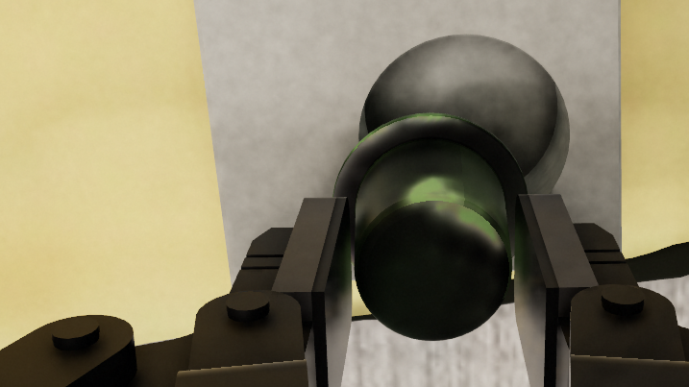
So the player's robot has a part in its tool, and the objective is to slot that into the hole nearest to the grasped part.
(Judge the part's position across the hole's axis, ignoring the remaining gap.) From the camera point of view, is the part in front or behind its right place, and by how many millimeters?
Behind, 11.9 mm
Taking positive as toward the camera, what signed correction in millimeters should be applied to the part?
+11.9 mm
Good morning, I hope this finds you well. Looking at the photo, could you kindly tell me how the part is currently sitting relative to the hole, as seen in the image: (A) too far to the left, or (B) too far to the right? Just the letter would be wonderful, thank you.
A
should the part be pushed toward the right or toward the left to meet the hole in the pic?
toward the right
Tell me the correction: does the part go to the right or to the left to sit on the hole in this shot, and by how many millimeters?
To the right, 6.6 millimeters
